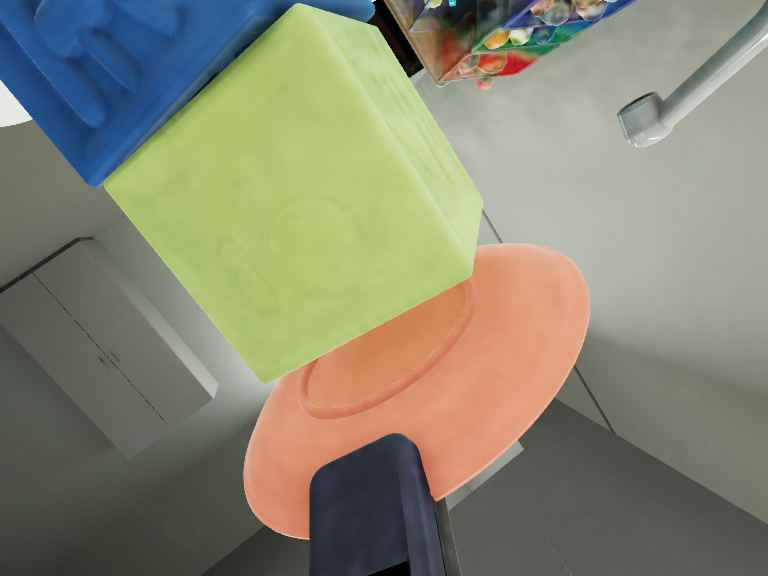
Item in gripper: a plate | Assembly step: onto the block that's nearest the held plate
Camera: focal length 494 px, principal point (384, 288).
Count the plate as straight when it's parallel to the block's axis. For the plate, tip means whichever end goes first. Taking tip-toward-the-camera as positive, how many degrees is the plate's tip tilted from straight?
7 degrees
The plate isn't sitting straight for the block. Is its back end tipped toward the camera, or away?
Away
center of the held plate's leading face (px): (380, 333)
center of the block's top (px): (386, 286)
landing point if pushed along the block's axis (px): (358, 303)
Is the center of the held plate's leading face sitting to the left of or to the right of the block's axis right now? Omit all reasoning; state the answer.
left
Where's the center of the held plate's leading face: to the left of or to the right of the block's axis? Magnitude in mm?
left, 8.0 mm
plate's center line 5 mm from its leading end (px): (391, 348)
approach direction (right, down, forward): [-0.56, -0.80, -0.23]
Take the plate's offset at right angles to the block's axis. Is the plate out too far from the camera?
Yes
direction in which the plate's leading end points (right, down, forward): [-0.54, -0.77, -0.34]
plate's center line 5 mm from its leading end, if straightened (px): (391, 349)
